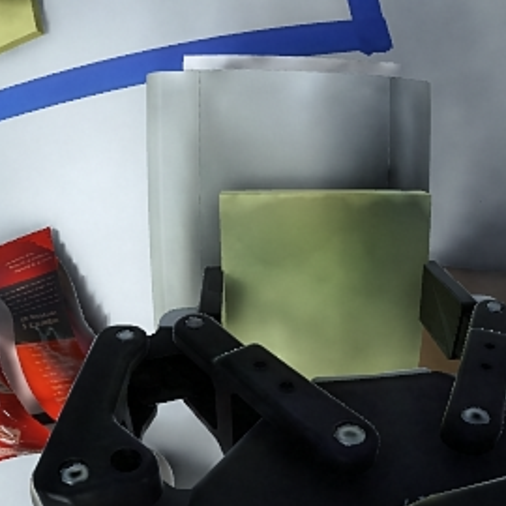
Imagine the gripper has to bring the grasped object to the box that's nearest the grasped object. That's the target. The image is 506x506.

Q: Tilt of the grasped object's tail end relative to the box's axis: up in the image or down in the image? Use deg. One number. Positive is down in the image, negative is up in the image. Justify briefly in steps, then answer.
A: Leading end at (324, 289)
10 mm back along its center line: (329, 297)
If it were straight, that would be at (329, 297)
The difference has a component of 0.0 px up in the image
At about 2.62 px/mm, that's 0.0 / 2.62 = 0.0 mm
Its tail end leans asin(0.0 / 10) = 0° that way
=> 0
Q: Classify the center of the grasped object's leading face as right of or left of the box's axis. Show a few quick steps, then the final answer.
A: Leading end at (324, 289), box at (294, 214)
Gap along the axis ≈ 4.5 mm
Pushed straight on, it lands at (322, 286)
Its miss has a component of 29.9 px right
Scale that way ≈ 2.57 px/mm
Offset = 29.9 / 2.57 = 11.6 mm
=> Right
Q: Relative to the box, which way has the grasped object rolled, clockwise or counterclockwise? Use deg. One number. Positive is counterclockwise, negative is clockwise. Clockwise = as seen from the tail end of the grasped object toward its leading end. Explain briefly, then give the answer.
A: Across its leading end, its midline runs from (223, 291) to (418, 285)
Matched to the box, that would run from (223, 290) to (418, 287)
So it's rolled about 1° counterclockwise
=> 1
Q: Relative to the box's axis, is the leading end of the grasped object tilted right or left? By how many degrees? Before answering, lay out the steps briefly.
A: Leading end at (324, 289)
10 mm back along its center line: (329, 297)
If it were straight, that would be at (329, 297)
The difference has a component of 0.3 px left
At about 2.7 px/mm, that's 0.3 / 2.7 = 0.1 mm
Its tail end leans asin(0.1 / 10) = 1° that way, so its leading end points right
=> 1° right
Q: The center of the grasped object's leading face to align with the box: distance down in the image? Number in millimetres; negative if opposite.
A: -28.4
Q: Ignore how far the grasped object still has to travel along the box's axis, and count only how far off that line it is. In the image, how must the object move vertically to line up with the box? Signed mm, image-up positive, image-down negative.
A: +28.4 mm
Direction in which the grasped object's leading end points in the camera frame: [-0.03, -0.17, 0.98]
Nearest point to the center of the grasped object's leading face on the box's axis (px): (296, 215)
